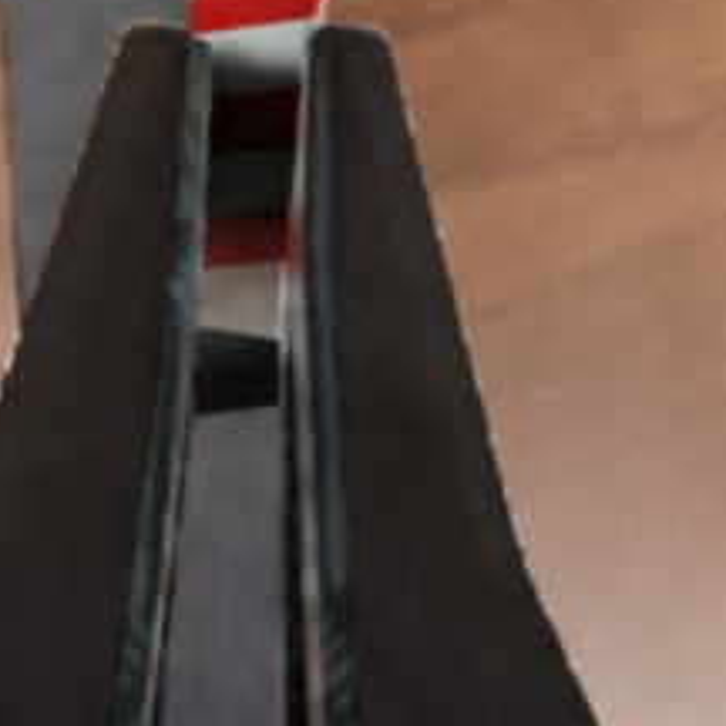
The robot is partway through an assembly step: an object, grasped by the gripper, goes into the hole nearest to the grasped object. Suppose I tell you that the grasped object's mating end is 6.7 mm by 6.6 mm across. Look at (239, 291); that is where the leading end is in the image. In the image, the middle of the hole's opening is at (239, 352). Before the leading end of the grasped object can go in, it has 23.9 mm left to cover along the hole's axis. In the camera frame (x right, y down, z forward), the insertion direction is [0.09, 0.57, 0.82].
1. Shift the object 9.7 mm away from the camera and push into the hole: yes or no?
No. Tilt the object's rear end 5.9 degrees left, pivoting on its leading end. Twist it 16.0 degrees counterclockwise, as seen from its rear end. Then make that move, and push it straight in.

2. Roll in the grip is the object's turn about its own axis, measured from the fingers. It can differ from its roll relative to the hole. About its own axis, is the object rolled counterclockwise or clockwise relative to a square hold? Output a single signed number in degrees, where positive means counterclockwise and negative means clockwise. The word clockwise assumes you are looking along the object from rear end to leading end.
-7.8

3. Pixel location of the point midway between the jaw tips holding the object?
(252, 79)

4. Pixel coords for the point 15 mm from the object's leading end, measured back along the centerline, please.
(249, 146)

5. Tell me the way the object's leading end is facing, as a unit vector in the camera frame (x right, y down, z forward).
[-0.01, 0.59, 0.81]

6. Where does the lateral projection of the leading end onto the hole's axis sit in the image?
(216, 162)

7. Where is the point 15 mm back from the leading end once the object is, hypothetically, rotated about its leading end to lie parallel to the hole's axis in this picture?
(223, 151)

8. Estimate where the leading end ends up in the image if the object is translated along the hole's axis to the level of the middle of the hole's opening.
(260, 472)

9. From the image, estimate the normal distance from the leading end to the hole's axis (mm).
9.7
